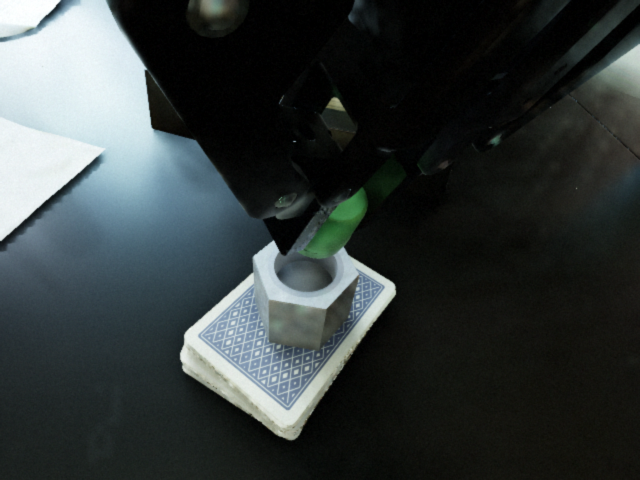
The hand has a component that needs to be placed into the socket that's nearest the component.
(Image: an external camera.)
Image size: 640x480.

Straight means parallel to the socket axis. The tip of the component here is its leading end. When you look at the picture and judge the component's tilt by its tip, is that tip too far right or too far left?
The tip is too far left.
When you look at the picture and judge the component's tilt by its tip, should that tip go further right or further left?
The tip should go further right.
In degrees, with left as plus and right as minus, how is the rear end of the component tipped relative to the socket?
-14°
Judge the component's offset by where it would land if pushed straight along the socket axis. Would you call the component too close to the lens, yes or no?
Yes
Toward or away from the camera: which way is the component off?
Toward the camera
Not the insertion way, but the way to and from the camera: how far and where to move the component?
1.8 mm farther from the camera
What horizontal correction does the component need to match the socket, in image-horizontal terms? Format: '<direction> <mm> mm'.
left 1.3 mm
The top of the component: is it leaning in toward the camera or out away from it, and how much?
In toward the camera, 8 degrees
